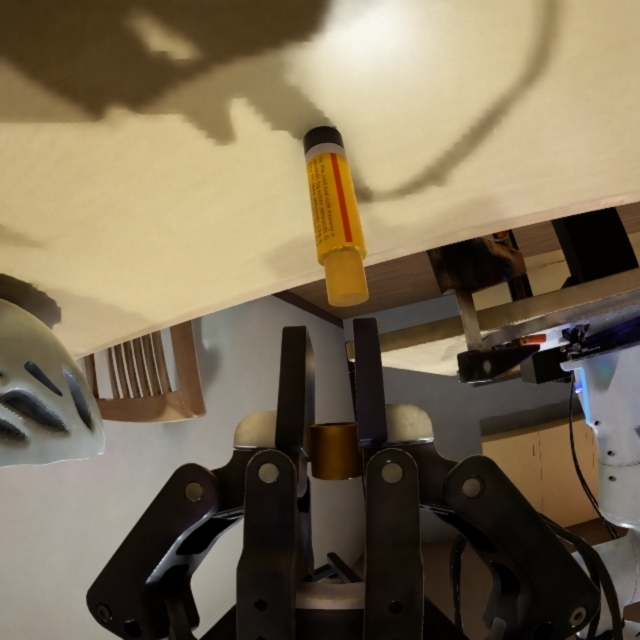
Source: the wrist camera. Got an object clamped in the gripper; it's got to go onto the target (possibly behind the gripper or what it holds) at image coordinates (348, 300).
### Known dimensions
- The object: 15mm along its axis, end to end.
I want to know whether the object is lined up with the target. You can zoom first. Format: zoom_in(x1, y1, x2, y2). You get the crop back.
zoom_in(160, 230, 430, 500)
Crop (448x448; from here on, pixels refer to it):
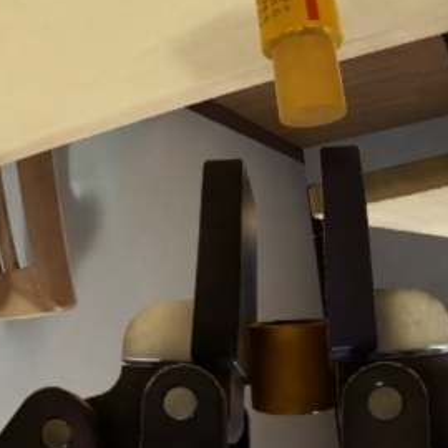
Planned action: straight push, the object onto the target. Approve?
Not yet. Swing the object's back end 4° to the right, pivoting on its leading end. Move the object 8 mm to the right and 8 mm toward the viewer. Then push it straight on.
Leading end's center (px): (291, 322)
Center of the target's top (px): (313, 116)
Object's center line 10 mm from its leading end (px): (293, 377)
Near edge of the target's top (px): (313, 105)
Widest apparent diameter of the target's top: 67 px
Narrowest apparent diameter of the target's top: 21 px
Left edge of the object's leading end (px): (248, 323)
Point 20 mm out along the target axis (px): (329, 232)
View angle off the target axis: 72°
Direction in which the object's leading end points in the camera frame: [-0.04, -0.97, 0.26]
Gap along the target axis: 34 mm
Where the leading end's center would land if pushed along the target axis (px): (269, 135)
